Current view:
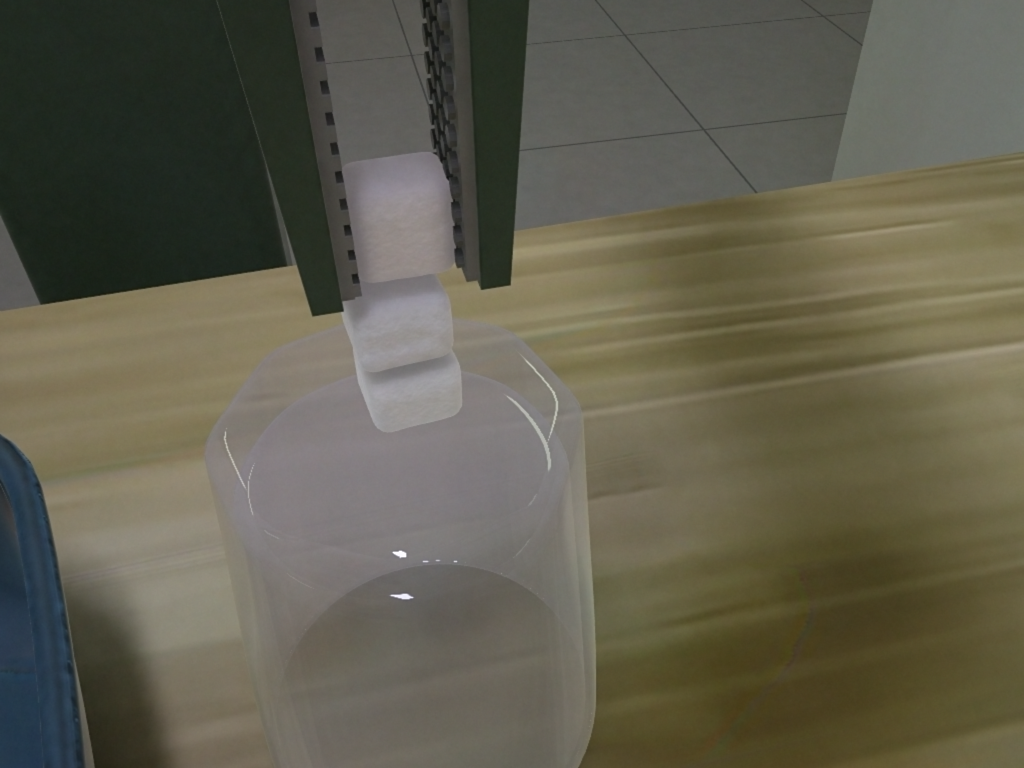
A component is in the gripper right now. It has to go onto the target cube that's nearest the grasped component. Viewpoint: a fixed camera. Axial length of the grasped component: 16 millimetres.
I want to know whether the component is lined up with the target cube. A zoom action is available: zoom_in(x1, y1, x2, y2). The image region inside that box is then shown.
zoom_in(330, 140, 550, 360)
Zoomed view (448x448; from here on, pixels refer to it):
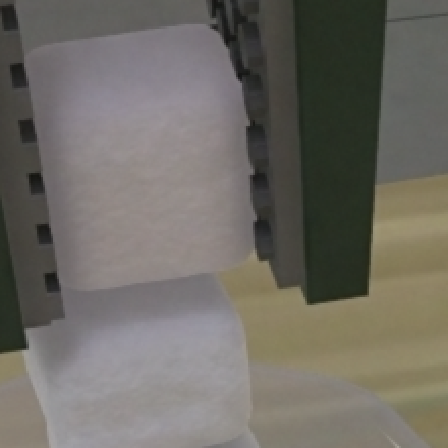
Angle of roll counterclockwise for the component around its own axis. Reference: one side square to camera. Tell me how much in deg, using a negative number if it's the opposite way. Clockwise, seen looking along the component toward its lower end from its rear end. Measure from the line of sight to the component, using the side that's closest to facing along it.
+6
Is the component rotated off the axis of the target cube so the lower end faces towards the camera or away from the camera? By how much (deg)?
away, 1°
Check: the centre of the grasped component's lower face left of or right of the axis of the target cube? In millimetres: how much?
right, 2.2 mm
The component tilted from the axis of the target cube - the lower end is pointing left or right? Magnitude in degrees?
0°
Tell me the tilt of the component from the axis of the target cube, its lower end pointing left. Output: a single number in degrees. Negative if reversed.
0
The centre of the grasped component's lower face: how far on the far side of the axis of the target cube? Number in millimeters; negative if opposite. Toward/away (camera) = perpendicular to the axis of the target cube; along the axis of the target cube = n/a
+0.8
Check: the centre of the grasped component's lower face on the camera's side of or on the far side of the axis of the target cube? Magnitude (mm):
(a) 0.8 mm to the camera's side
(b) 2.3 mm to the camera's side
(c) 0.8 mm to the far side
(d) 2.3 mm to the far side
c
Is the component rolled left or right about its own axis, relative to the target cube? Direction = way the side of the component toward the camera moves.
left
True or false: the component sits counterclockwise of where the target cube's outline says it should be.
False.
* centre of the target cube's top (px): (124, 285)
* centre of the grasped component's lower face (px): (148, 248)
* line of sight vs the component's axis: 56°
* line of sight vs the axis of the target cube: 55°
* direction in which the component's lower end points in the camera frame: [0.01, 0.74, 0.67]
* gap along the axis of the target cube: 2.7 mm
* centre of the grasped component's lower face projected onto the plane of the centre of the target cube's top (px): (152, 276)
